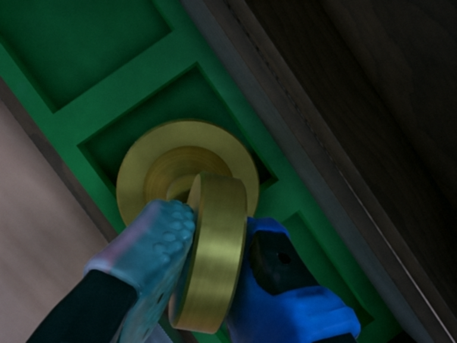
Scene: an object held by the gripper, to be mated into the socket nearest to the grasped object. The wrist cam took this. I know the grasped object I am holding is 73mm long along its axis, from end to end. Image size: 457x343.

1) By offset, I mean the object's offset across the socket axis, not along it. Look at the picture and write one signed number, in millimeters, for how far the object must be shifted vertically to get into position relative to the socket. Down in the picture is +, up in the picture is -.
-6.7 mm

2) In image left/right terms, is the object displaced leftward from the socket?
No

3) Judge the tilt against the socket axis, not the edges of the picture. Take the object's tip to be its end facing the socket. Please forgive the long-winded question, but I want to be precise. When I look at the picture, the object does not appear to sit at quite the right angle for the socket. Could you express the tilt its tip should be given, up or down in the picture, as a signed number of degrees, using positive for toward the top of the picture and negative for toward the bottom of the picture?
-5°

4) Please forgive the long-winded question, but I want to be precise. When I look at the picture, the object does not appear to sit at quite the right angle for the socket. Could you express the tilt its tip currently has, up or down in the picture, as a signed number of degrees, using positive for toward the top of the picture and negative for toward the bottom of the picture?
+5°

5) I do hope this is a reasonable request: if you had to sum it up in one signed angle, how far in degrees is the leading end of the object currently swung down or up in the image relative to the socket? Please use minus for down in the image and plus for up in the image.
+5°

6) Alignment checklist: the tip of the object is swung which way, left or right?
left

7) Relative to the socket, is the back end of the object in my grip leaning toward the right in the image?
Yes

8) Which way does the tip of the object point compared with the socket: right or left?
Left
